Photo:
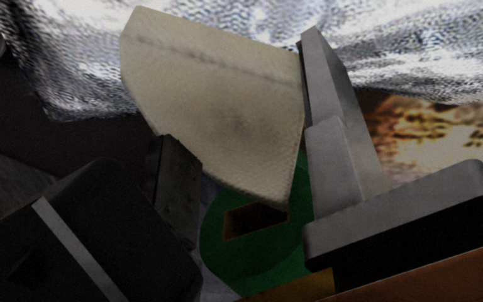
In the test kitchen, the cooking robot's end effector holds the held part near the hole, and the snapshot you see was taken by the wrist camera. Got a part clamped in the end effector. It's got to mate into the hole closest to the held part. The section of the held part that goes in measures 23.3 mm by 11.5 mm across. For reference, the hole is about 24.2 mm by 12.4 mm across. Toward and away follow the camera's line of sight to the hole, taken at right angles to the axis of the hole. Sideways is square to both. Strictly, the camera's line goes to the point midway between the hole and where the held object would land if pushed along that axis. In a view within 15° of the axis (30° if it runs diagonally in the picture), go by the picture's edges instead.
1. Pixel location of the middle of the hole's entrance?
[255, 216]
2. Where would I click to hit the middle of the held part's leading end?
[287, 197]
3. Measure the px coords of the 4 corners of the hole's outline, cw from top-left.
[226, 212], [286, 191], [286, 220], [224, 240]
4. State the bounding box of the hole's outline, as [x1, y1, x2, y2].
[224, 191, 286, 240]
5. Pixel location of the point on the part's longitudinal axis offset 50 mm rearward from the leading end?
[200, 94]
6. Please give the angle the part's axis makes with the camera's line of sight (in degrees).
46 degrees
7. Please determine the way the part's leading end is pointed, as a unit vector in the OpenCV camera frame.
[0.52, 0.61, 0.60]
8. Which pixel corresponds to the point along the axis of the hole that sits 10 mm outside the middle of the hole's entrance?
[240, 200]
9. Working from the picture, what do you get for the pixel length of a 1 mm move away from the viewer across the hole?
2.0
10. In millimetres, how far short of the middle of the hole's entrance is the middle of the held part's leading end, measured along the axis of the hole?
4.0 mm
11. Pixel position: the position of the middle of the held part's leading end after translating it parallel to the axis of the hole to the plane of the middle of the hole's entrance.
[292, 204]
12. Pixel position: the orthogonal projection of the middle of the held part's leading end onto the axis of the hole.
[249, 209]
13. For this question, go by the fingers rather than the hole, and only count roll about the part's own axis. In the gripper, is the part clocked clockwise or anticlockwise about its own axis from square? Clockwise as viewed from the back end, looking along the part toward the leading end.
clockwise
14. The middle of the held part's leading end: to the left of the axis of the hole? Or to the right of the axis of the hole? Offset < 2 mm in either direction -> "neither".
right
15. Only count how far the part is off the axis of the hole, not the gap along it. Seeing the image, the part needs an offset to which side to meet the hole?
The left
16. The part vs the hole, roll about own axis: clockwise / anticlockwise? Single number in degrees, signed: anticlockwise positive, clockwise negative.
-9
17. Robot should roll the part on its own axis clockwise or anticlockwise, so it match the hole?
anticlockwise
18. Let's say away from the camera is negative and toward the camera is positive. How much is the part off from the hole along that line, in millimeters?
+7.8 mm
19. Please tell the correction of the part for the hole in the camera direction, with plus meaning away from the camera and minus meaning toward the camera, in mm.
+7.8 mm
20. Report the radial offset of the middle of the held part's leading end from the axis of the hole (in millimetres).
14.5 mm
